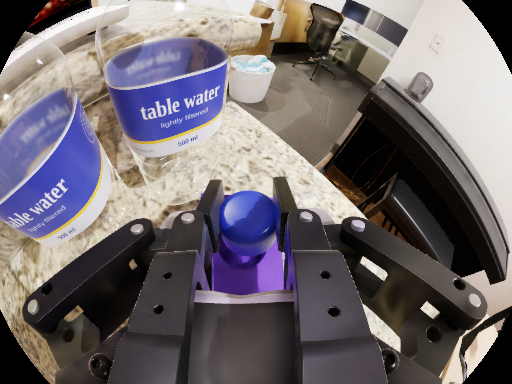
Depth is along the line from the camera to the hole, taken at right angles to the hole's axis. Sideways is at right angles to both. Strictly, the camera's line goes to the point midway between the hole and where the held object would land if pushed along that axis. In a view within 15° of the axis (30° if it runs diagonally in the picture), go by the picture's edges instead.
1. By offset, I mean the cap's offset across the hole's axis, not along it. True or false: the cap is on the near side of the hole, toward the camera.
False
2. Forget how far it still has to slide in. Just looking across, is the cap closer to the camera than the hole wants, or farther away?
farther away
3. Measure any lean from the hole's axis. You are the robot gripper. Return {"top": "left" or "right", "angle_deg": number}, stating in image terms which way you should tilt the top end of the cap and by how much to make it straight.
{"top": "right", "angle_deg": 14}
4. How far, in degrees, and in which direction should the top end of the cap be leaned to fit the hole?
14° to the right
